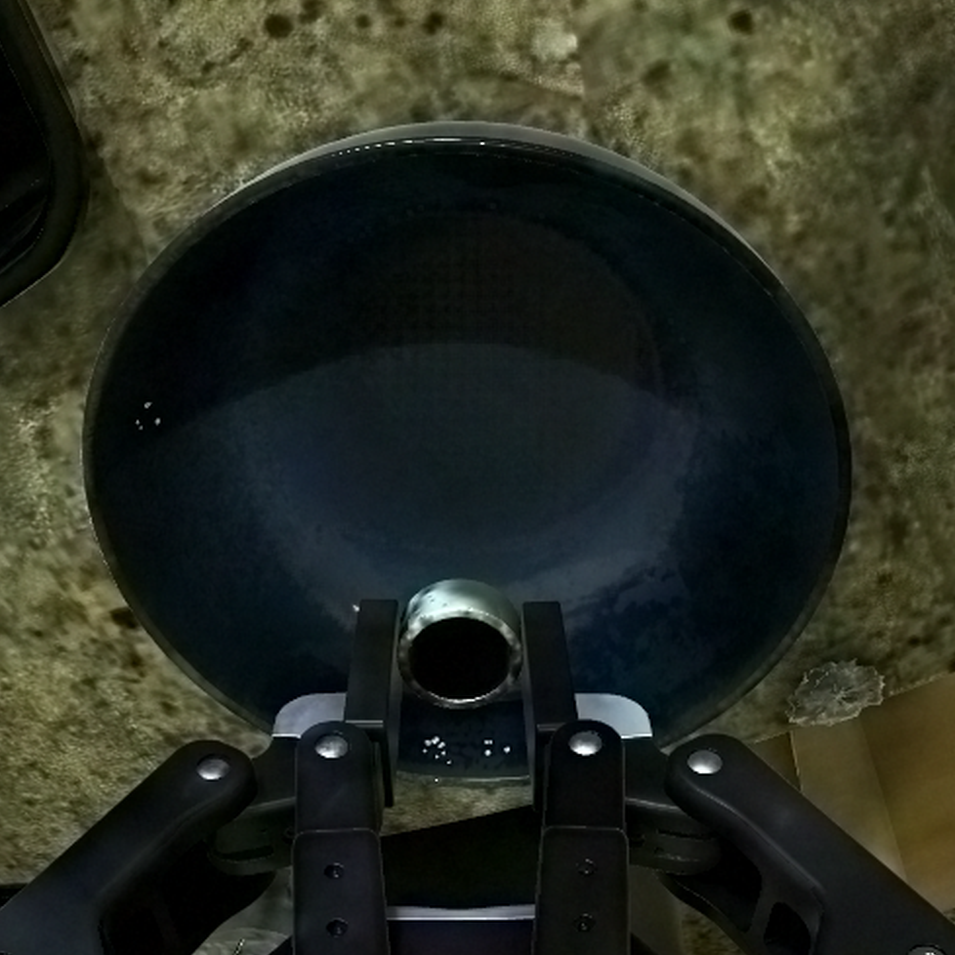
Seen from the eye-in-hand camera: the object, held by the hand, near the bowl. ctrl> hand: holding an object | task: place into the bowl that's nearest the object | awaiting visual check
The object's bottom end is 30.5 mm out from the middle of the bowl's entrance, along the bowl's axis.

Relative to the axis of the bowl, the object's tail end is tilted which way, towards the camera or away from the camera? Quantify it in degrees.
towards, 9 degrees
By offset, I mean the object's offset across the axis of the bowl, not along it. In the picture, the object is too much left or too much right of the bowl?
Too much right
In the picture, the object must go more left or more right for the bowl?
More left
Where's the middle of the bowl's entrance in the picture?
(458, 536)
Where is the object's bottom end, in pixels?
(460, 629)
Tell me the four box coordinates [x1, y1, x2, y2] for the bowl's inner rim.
[92, 154, 841, 783]
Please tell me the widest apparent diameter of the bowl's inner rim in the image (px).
751 px
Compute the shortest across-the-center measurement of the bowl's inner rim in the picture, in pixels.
624 px
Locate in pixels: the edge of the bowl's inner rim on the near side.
(497, 155)
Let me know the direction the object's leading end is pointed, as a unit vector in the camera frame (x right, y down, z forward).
[-0.02, -0.28, 0.96]
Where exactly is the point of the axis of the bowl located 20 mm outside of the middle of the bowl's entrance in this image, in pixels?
(452, 592)
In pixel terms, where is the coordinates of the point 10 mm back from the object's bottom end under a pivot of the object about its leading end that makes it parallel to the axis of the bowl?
(456, 663)
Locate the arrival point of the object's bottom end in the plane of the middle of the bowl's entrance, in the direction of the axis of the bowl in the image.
(468, 539)
